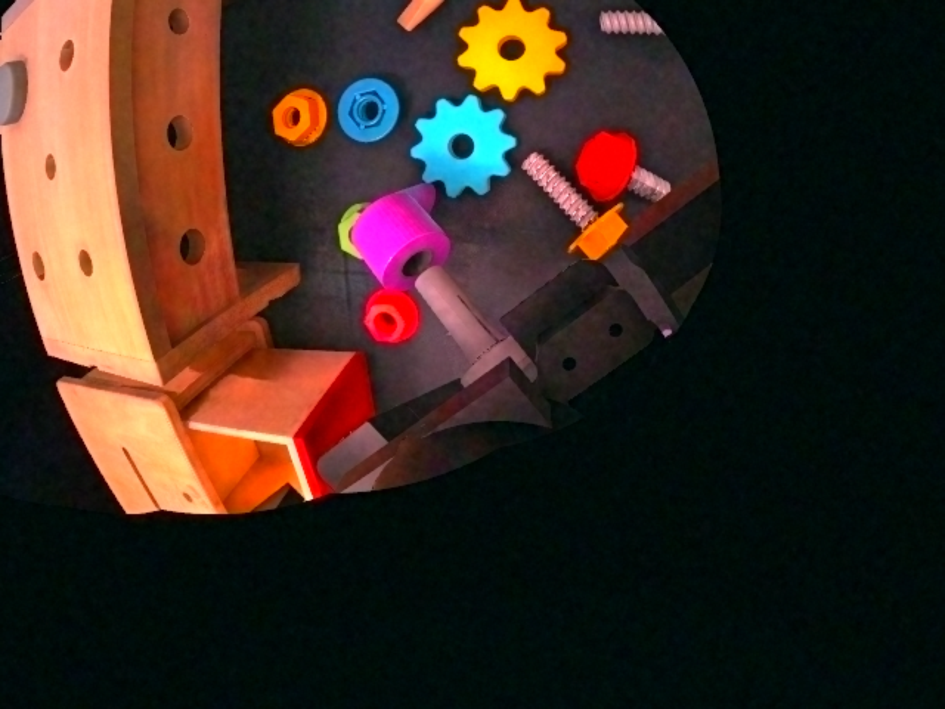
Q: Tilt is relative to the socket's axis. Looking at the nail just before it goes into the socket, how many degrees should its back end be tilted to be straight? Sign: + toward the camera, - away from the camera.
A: +5°
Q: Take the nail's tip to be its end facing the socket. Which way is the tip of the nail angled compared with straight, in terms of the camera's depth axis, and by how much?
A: Toward the camera, 5°
